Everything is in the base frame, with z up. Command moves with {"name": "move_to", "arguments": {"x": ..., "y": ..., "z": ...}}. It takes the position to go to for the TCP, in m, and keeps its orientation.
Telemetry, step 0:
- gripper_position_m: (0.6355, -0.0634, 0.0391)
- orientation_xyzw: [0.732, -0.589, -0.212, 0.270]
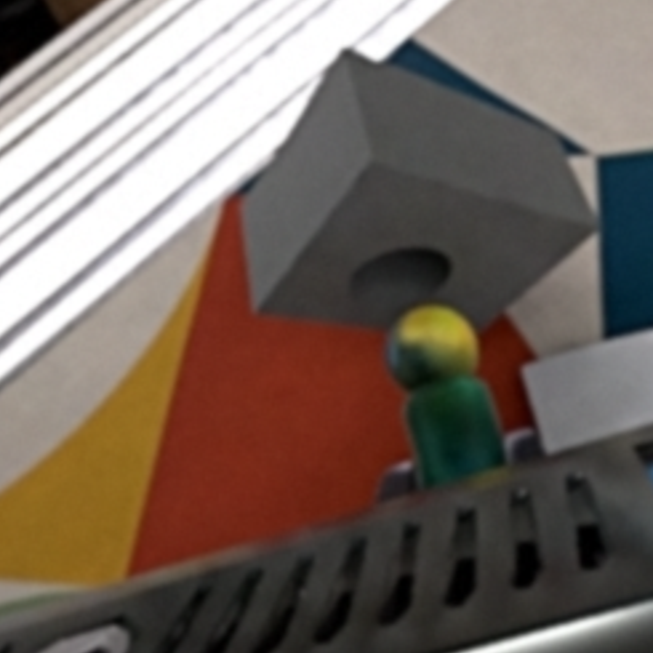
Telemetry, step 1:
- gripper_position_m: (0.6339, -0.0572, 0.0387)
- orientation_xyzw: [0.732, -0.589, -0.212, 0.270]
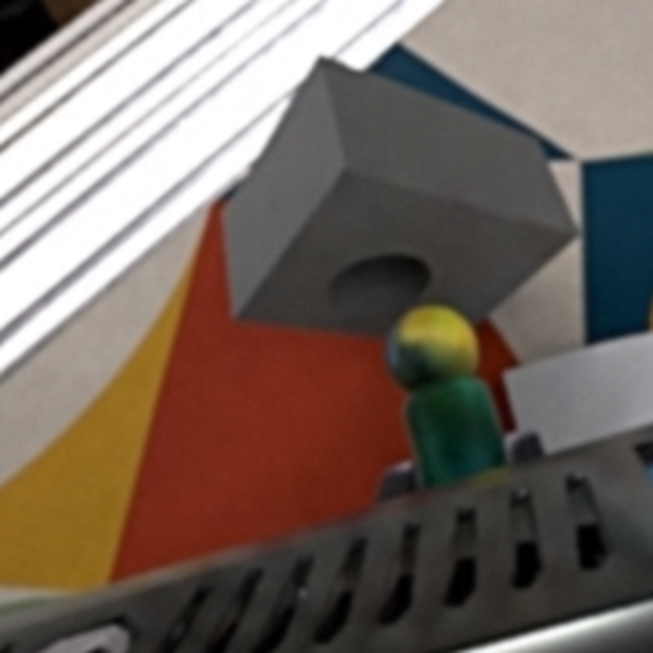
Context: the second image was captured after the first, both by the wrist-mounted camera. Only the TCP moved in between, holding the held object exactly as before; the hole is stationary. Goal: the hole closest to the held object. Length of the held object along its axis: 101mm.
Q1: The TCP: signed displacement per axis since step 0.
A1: (-0.0016, 0.0062, -0.0004)
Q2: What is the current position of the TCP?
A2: (0.6339, -0.0572, 0.0387)
